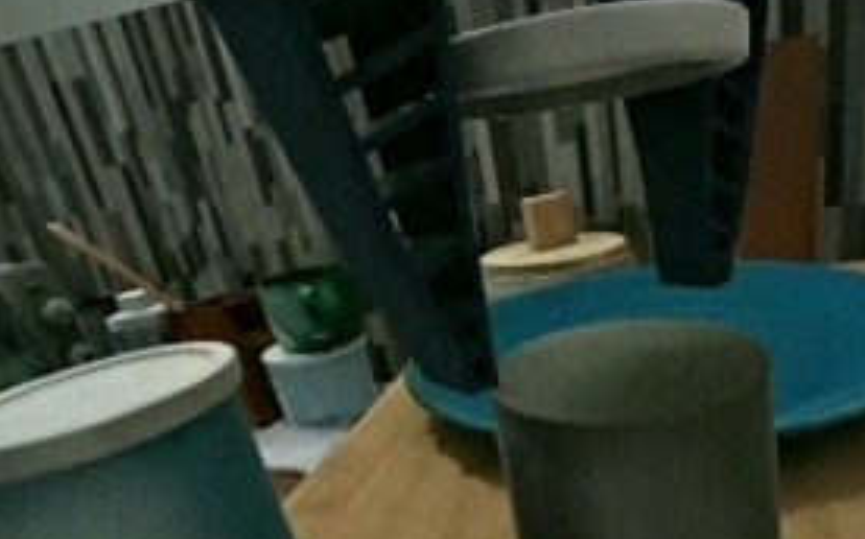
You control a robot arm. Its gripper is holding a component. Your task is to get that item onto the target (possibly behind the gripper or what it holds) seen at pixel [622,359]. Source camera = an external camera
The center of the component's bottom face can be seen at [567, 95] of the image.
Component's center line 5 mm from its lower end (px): [562, 51]
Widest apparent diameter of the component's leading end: 353 px
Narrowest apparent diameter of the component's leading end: 35 px
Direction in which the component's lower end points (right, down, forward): [0.15, 0.94, 0.32]
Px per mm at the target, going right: 7.2
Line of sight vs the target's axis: 69°
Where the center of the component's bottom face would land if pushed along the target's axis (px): [598, 358]

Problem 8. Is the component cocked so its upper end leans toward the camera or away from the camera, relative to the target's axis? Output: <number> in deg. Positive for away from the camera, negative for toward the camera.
1

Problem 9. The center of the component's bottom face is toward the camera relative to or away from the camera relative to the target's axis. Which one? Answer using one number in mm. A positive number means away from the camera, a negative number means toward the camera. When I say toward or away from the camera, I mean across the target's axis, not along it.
1.5
